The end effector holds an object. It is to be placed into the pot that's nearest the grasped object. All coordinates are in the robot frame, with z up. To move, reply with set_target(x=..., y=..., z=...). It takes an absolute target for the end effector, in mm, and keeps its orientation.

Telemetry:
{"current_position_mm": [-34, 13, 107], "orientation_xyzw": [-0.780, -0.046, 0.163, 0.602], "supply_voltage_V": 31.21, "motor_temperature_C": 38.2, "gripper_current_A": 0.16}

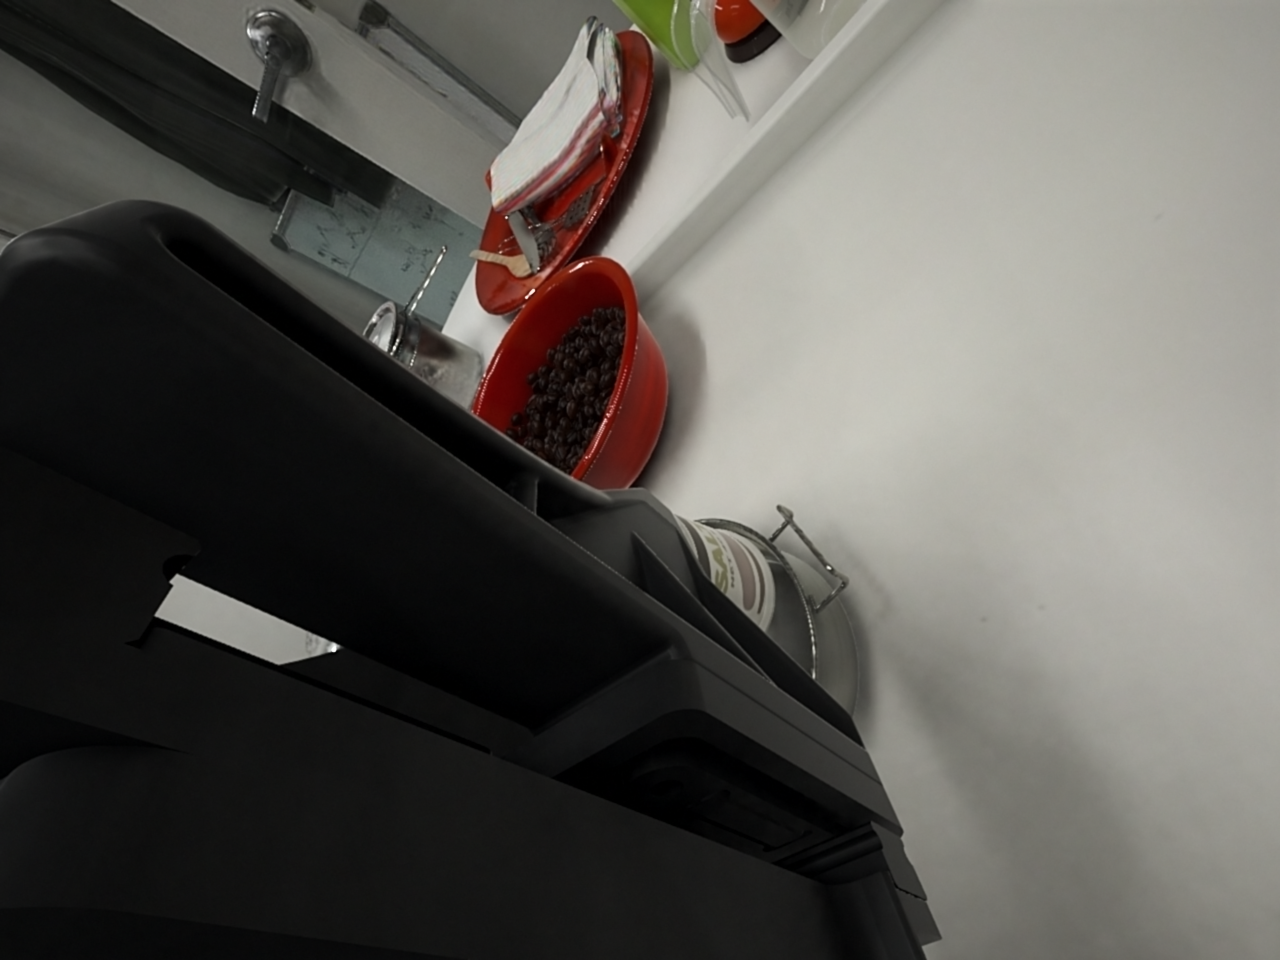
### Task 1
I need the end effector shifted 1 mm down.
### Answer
set_target(x=-34, y=13, z=106)
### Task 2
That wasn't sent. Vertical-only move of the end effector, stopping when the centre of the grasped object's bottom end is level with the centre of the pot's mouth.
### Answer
set_target(x=-34, y=13, z=100)
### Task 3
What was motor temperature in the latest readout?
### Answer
38.2 C
